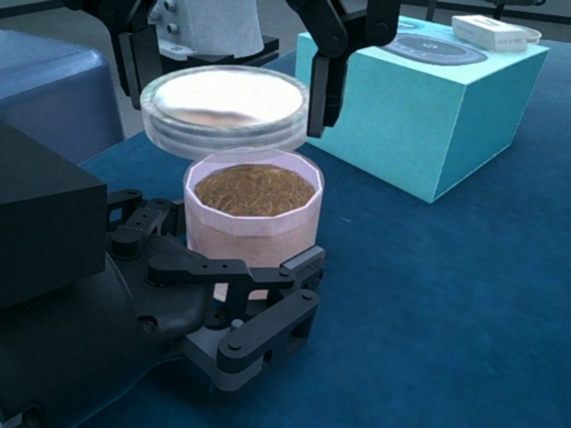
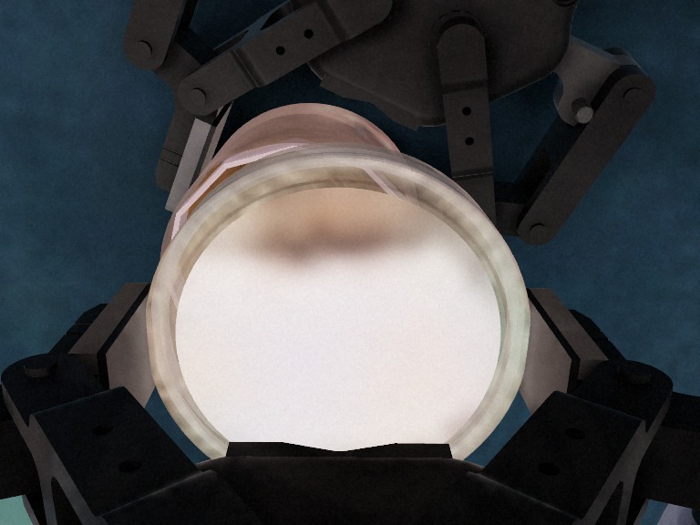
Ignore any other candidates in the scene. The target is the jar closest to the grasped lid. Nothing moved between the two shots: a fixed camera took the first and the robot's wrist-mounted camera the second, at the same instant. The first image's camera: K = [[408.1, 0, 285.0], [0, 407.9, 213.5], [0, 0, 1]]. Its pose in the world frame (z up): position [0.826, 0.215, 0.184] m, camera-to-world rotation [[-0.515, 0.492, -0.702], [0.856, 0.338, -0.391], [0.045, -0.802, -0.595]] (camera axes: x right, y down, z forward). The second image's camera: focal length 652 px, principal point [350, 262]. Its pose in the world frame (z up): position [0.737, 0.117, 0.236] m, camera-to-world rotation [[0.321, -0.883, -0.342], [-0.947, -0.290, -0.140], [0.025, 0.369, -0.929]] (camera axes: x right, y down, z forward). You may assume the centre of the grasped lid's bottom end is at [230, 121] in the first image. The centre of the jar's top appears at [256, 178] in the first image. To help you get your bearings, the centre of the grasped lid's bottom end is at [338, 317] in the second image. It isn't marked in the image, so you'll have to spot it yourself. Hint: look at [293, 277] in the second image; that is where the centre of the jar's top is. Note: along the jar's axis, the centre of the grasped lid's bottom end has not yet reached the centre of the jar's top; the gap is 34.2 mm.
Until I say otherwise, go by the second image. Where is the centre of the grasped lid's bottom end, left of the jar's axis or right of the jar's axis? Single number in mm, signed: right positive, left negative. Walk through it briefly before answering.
Leading end at [338, 317], jar at [293, 277]
Gap along the axis ≈ 34.2 mm
Pushed straight on, it lands at [337, 264]
Its miss has a component of 43.2 px right
Scale that way ≈ 3.5 px/mm
Offset = 43.2 / 3.5 = 12.3 mm
Final answer: 12.3
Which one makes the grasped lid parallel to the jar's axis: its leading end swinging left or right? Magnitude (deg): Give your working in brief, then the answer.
Leading end at [338, 317]
10 mm back along its center line: [338, 337]
If it were straight, that would be at [339, 338]
The difference has a component of 0.5 px left
At about 4.49 px/mm, that's 0.5 / 4.49 = 0.1 mm
Its tail end leans asin(0.1 / 10) = 1° that way, so its leading end points right
Final answer: left, 1°
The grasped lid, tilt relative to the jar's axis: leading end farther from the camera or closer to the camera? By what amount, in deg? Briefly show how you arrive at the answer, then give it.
If it were straight, the grasped lid would be seen about 27° from end-on
It's seen about 26° from end-on
Its tail end leans 27 - 26 = 1° closer to the camera, so its leading end points farther from the camera
Final answer: farther, 1°
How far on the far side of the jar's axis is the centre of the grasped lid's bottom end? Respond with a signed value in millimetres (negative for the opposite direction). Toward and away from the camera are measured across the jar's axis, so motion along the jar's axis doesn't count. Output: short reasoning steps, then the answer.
The second image: leading end at [338, 317], jar at [293, 277]
The first image: leading end at [230, 121], jar at [256, 178]
Let g be the gap along the axis, d the offset away from the second image's camera, and s the offset to the right in the second image
s ≈ 12.4 mm
In the second image it looks 8.0 mm out along the axis: 0.39 g + 0.92 d - 0.08 s = 8.0
In the first image it looks 28.9 mm out along the axis: 0.85 g + 0.49 d + 0.18 s = 28.9
Solving: g = 34.1 mm, d = -4.7 mm
Final answer: -4.7
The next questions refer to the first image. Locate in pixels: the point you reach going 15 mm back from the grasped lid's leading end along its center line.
[229, 92]
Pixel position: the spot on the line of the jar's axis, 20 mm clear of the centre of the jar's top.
[256, 146]
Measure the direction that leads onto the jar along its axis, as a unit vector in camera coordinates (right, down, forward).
[-0.05, 0.80, 0.60]
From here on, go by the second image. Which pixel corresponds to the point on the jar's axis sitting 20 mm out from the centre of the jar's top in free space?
[289, 307]
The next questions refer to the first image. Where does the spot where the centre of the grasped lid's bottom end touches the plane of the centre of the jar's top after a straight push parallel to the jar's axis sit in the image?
[232, 178]
